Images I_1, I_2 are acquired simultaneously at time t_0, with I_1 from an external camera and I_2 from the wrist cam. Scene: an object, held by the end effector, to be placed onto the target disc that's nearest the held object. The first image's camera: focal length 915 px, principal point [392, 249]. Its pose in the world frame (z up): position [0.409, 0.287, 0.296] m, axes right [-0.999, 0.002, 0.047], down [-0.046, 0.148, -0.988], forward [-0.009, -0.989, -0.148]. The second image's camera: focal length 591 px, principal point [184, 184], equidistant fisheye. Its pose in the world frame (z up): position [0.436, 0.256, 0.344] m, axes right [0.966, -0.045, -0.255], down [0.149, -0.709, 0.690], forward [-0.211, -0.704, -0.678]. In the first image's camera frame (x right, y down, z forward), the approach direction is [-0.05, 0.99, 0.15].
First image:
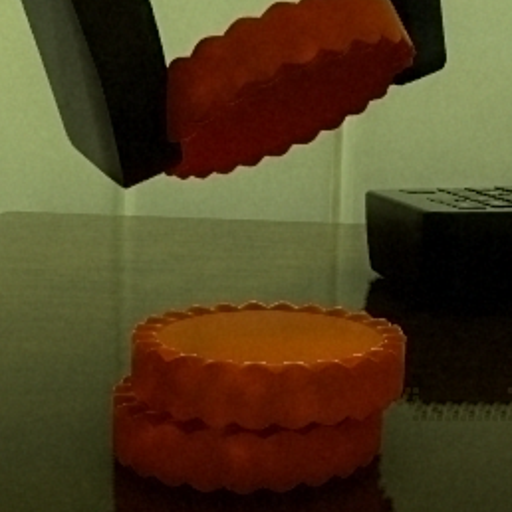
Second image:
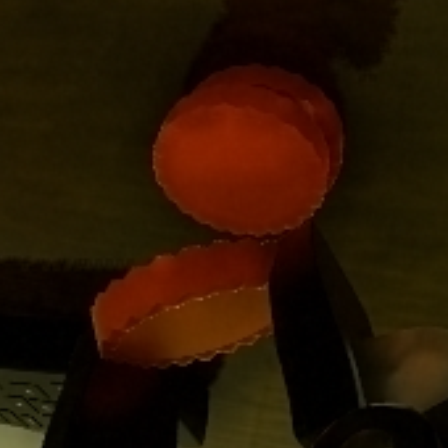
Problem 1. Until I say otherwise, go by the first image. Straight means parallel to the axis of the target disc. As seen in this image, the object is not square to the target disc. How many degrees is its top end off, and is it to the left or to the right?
27 degrees, to the left
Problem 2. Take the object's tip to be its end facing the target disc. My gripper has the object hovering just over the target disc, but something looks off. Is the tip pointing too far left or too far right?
Too far right.
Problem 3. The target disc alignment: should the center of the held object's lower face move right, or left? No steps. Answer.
left
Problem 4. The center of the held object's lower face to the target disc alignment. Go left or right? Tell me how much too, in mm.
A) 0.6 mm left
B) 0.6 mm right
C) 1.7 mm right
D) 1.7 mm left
D
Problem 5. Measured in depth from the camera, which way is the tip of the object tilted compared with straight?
Toward the camera
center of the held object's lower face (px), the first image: [292, 116]
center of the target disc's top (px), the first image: [271, 328]
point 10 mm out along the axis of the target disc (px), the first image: [273, 245]
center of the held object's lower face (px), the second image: [193, 290]
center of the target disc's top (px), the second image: [237, 178]
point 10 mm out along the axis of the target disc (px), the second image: [225, 218]
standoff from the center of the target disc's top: 25.0 mm
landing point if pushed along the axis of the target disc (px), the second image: [228, 178]
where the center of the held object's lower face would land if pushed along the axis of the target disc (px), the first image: [285, 328]
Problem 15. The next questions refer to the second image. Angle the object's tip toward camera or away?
away
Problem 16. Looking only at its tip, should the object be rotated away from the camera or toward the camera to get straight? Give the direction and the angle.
Away from the camera, 8°
